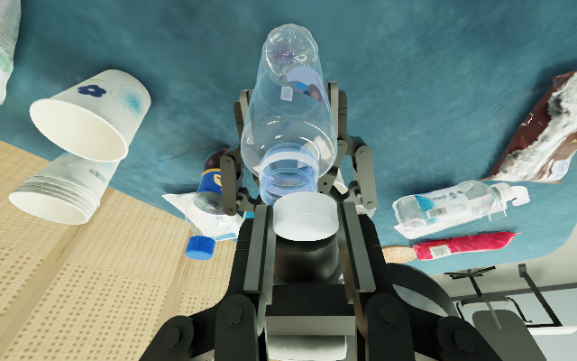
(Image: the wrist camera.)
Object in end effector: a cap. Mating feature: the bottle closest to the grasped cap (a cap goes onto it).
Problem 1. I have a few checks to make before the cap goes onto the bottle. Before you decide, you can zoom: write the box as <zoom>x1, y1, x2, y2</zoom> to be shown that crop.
<zoom>210, 130, 380, 300</zoom>
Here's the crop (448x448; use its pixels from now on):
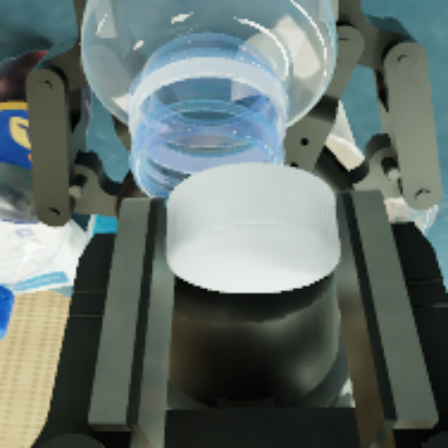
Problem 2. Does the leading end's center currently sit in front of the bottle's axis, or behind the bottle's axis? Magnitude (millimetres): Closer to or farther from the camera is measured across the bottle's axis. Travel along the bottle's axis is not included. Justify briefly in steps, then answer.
Leading end at [250, 206], bottle at [207, 176]
Gap along the axis ≈ 2.8 mm
Pushed straight on, it lands at [249, 193]
Its miss has a component of 18.2 px away from the viewer
Scale that way ≈ 3.0 px/mm
Offset = 18.2 / 3.0 = 6.1 mm
=> 6.1 mm behind
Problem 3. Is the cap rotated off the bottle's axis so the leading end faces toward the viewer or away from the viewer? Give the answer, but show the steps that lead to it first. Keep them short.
If it were straight, the cap would be seen about 58° from end-on
It's seen about 62° from end-on
Its rear end leans 62 - 58 = 4° away from the viewer, so its leading end points toward the viewer
=> toward
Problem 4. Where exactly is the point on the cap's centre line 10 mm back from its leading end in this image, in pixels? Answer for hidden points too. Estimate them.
[252, 255]
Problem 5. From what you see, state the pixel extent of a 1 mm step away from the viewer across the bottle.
3.1
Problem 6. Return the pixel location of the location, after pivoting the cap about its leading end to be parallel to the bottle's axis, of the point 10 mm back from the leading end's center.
[252, 253]
